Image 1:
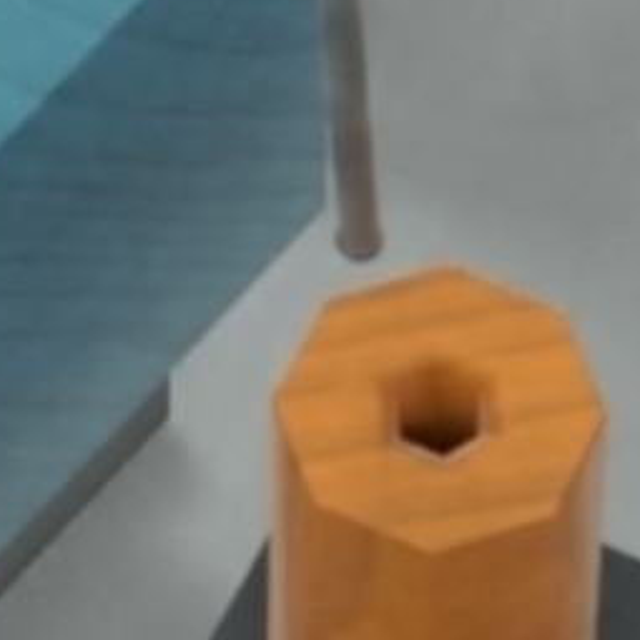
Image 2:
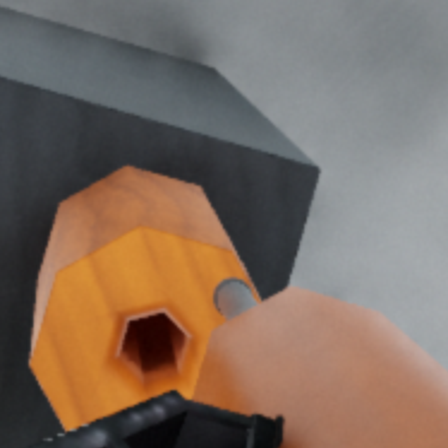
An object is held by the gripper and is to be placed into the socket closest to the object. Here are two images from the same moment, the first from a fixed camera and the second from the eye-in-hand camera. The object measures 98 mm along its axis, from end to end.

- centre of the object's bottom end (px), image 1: [360, 251]
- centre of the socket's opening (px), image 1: [439, 405]
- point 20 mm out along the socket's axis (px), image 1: [444, 260]
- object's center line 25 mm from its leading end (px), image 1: [345, 58]
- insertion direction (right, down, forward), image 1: [-0.03, 0.48, 0.88]
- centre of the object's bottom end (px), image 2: [231, 295]
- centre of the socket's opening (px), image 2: [154, 350]
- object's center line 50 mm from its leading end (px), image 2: [306, 410]
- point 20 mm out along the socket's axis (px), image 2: [165, 405]
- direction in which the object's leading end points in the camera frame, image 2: [-0.05, 0.06, 1.00]
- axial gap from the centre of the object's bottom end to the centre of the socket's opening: 8 mm
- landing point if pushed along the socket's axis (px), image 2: [223, 277]
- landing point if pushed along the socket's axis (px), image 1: [359, 312]
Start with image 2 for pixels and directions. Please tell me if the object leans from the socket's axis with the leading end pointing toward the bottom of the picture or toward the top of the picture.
down
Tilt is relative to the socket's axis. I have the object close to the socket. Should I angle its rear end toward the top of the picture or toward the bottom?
Bottom
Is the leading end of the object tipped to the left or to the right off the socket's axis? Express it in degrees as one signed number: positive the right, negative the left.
0
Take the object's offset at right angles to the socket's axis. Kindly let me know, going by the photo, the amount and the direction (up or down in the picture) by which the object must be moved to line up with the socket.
Down, 7 mm
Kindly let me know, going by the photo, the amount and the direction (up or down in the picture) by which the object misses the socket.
Up, 7 mm
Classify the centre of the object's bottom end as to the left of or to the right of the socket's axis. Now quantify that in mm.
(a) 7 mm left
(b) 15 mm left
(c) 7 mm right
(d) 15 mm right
c
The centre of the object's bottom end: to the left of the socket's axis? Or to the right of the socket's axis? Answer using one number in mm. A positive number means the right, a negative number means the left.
7
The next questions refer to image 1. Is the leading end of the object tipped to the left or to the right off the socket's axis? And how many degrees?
right, 3 deg
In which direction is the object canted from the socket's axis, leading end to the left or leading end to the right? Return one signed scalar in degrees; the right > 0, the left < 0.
3
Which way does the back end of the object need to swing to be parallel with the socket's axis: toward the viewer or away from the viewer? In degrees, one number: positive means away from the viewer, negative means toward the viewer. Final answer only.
-1
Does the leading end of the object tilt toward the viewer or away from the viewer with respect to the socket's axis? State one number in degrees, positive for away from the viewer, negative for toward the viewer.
-1
